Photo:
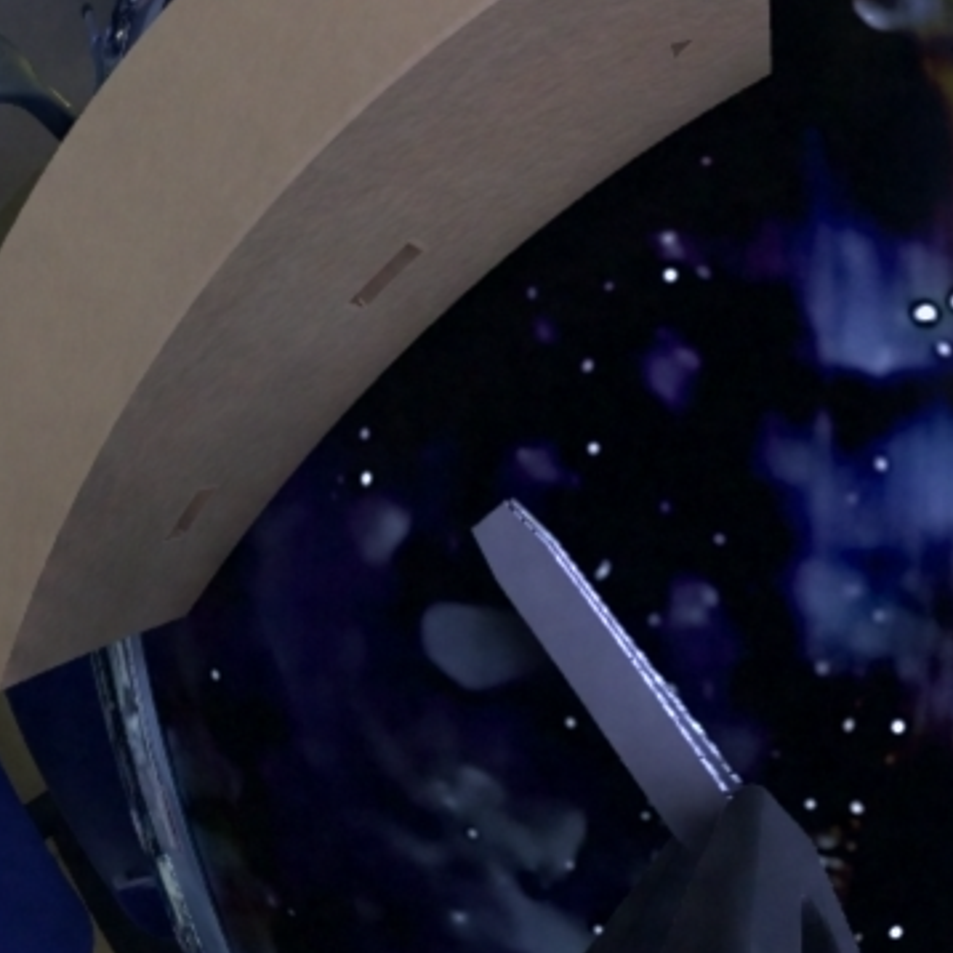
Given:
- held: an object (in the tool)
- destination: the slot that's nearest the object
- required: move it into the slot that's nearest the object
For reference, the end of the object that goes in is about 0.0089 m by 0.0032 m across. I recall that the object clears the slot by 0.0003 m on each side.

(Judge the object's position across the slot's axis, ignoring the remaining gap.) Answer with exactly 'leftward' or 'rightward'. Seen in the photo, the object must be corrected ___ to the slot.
rightward
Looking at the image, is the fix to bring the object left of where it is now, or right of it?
The fix is to bring it right.
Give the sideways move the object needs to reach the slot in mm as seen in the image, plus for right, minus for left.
+7 mm
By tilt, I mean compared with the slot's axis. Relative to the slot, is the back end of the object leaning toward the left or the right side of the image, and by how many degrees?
Toward the left side, 2 degrees
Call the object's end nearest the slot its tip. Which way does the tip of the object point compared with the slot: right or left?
Right
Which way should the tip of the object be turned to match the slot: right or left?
Left
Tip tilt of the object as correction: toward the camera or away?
As correction, the tip should be tilted 4° away from the camera.
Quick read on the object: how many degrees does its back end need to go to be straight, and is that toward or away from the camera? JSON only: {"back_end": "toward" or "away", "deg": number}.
{"back_end": "toward", "deg": 4}
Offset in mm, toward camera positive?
-4 mm
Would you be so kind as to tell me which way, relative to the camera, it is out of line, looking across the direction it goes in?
Away from the camera
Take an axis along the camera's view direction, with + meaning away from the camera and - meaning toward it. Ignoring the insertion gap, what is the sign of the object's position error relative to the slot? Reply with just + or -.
+
